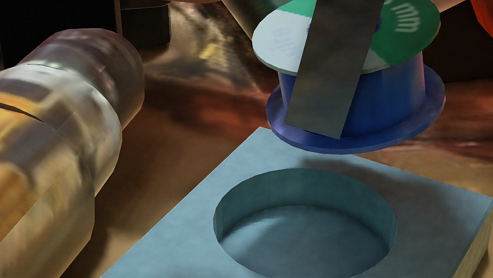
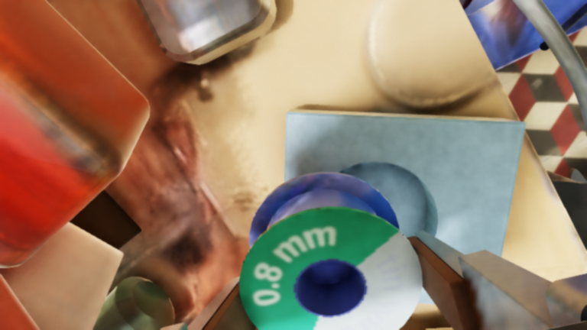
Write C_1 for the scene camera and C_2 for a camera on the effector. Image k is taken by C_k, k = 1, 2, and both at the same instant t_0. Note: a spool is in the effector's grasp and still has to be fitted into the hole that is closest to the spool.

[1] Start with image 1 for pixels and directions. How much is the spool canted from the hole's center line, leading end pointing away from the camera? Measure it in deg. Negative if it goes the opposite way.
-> 1

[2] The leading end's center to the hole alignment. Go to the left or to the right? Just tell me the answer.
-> Left

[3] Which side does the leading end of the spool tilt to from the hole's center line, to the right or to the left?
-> Right

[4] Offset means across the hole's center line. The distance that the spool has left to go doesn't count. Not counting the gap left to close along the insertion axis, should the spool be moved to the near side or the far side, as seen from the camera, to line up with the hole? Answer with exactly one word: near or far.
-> near

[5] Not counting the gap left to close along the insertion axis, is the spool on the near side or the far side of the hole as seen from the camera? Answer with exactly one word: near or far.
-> far
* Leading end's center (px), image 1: (354, 102)
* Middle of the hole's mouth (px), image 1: (304, 220)
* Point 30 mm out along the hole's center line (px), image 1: (307, 142)
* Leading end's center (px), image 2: (323, 239)
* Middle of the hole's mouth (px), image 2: (373, 222)
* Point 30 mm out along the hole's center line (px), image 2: (383, 251)
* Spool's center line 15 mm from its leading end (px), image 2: (327, 264)
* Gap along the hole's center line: 33 mm
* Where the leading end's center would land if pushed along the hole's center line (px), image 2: (324, 210)
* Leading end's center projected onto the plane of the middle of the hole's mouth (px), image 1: (348, 187)
